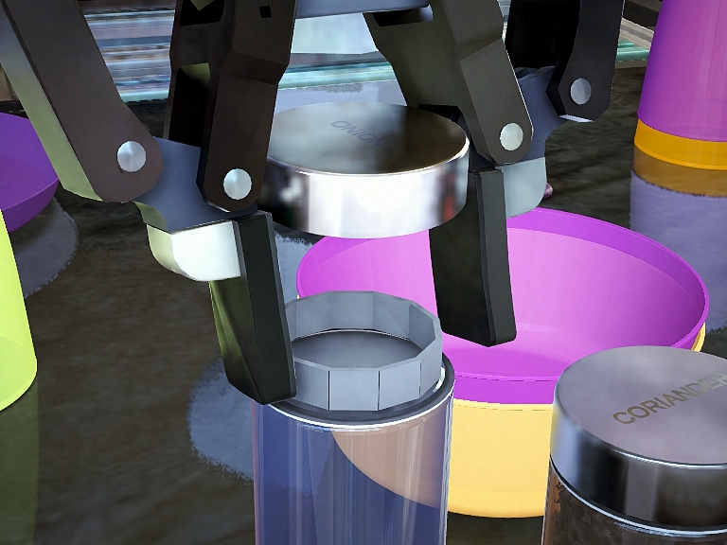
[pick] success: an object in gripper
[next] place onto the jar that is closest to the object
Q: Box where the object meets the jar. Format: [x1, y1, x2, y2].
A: [220, 80, 560, 420]
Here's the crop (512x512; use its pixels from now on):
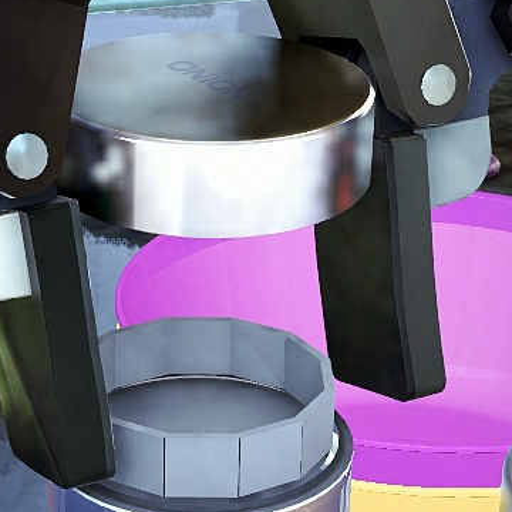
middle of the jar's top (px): (200, 373)
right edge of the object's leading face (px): (370, 173)
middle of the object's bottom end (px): (207, 171)
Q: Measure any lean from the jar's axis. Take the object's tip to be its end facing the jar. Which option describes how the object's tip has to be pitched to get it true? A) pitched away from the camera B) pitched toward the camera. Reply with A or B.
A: B
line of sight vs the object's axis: 67 degrees
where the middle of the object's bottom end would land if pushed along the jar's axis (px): (205, 362)
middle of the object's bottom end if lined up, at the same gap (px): (203, 180)
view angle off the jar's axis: 63 degrees
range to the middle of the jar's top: 25.2 cm
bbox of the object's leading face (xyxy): [45, 113, 370, 238]
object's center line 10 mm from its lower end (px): (209, 100)
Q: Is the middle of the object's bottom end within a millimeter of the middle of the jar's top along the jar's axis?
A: no
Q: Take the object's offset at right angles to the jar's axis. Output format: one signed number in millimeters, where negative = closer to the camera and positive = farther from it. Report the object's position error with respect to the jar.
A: 3.6
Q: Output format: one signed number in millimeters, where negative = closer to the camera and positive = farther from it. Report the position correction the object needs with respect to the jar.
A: -3.6
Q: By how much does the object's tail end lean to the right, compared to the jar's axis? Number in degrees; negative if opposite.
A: 0
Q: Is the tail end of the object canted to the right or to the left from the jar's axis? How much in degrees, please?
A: 0 degrees
